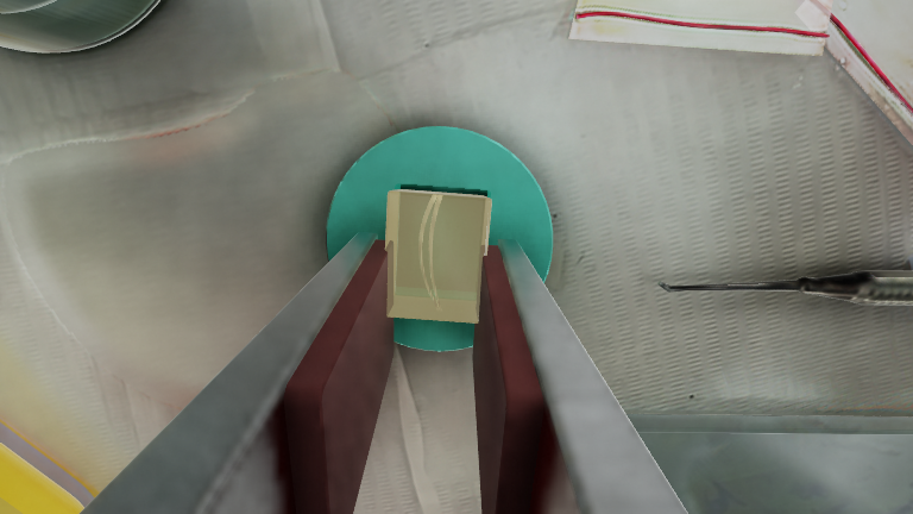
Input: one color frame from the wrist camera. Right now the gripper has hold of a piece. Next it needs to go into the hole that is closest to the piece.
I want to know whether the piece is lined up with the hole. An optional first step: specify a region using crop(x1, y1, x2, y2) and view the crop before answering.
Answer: crop(340, 130, 540, 330)
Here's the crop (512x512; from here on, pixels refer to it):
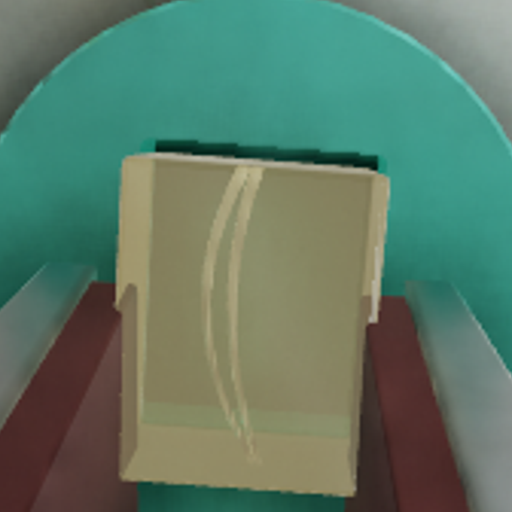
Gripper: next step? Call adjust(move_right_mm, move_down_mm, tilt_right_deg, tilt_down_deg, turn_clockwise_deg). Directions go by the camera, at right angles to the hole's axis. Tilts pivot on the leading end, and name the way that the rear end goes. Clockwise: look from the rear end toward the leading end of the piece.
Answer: adjust(-0.1, 0.2, 0, 1, 0)
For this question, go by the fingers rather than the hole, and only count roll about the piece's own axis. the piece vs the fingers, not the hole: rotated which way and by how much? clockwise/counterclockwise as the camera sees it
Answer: clockwise, 1.6°
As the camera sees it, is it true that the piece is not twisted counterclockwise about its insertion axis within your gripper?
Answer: Yes
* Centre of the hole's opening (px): (254, 295)
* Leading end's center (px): (254, 298)
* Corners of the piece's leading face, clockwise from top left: (152, 151), (374, 168), (351, 438), (138, 423)
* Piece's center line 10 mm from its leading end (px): (247, 321)
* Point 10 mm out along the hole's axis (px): (248, 319)
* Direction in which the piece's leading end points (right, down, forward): [0.00, -0.17, 0.98]
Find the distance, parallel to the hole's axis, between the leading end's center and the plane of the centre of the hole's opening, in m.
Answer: Hard to tell when looking along the axis: roughly 0.000 to 0.006 m. A side view would help.
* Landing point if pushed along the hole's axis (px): (255, 293)
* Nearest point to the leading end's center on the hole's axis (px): (253, 301)
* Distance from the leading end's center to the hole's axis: 0.000 m
